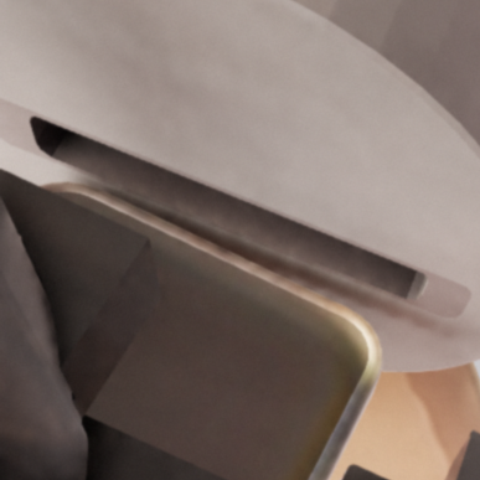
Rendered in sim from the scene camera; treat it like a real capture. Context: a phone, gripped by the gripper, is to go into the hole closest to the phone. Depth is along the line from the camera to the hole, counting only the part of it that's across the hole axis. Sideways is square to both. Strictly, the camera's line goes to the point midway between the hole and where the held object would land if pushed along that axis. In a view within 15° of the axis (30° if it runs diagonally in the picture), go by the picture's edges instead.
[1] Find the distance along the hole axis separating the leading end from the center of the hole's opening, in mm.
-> 4
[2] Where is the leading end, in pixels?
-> (224, 259)
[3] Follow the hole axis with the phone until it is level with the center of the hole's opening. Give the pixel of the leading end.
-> (233, 242)
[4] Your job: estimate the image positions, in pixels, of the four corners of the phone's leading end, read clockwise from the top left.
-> (73, 172), (374, 315), (366, 340), (78, 204)
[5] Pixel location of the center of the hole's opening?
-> (234, 214)
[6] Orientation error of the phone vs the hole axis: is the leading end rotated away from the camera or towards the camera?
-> Away
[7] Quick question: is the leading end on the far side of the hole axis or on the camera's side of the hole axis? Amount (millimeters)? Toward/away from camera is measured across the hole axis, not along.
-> 11 mm to the far side
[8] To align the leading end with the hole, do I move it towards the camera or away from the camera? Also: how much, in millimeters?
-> 11 mm towards
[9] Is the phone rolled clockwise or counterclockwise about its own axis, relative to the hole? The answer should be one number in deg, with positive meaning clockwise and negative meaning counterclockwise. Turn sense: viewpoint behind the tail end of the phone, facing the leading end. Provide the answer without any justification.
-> -1
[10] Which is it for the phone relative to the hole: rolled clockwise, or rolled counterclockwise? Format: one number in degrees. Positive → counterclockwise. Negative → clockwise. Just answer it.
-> 1
